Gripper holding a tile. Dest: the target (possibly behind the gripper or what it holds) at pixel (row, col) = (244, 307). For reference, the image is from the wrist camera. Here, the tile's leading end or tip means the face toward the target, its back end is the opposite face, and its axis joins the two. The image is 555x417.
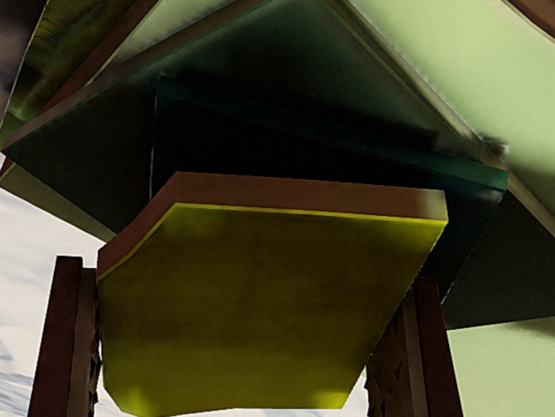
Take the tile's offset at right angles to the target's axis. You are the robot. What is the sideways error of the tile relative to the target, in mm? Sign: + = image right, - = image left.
-7.6 mm
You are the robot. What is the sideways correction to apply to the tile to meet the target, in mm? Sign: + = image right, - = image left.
+7.6 mm
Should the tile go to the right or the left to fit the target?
It should go to the right.
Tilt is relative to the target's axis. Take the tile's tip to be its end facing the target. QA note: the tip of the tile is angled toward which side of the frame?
Left
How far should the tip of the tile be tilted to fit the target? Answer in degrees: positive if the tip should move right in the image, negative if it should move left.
+13°
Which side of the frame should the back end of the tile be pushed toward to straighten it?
Left
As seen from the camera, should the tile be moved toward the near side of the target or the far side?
near
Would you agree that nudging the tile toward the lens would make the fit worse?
No
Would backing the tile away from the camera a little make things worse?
Yes
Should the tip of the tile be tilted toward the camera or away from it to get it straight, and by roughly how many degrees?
Toward the camera, 3°
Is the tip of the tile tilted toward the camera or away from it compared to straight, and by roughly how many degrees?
Away from the camera, 3°
